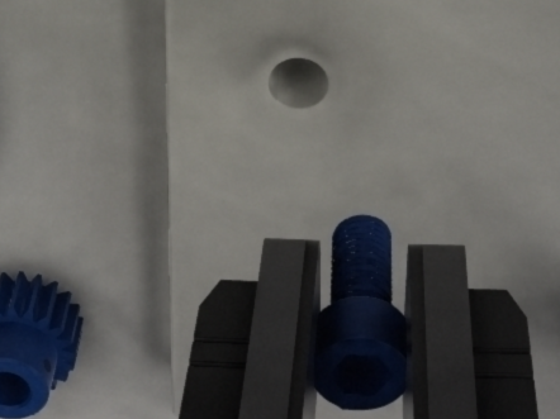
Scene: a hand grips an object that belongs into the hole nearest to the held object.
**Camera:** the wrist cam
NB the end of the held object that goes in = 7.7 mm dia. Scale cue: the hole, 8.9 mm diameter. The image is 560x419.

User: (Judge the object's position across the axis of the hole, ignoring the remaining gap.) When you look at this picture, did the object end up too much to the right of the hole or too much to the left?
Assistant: right
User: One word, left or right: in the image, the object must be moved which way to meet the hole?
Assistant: left
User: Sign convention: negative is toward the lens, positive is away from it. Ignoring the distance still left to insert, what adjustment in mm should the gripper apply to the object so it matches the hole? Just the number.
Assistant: 2.9
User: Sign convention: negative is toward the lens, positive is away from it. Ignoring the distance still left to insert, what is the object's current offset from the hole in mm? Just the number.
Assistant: -2.9
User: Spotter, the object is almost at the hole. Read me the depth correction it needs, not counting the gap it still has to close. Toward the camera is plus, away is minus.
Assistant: -2.9 mm
